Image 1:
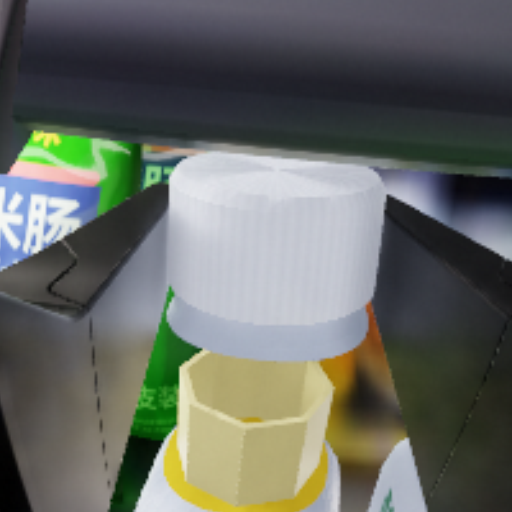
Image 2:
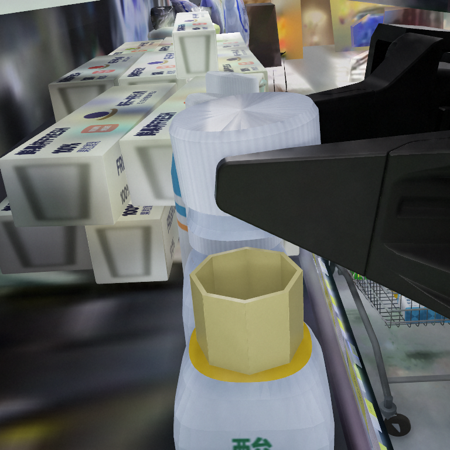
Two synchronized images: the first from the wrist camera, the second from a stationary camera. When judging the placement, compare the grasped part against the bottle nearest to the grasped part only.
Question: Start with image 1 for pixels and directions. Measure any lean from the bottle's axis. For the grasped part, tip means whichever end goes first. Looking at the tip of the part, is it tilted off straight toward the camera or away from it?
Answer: Toward
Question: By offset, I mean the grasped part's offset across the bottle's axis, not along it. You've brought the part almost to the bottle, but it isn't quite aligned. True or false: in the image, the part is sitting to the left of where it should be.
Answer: False
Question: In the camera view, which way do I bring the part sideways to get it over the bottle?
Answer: To the left
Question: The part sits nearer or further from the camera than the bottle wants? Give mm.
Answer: Nearer, 3 mm.
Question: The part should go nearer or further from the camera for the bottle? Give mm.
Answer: Further, 3 mm.
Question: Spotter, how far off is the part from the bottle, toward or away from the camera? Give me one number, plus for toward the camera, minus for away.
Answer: +3 mm
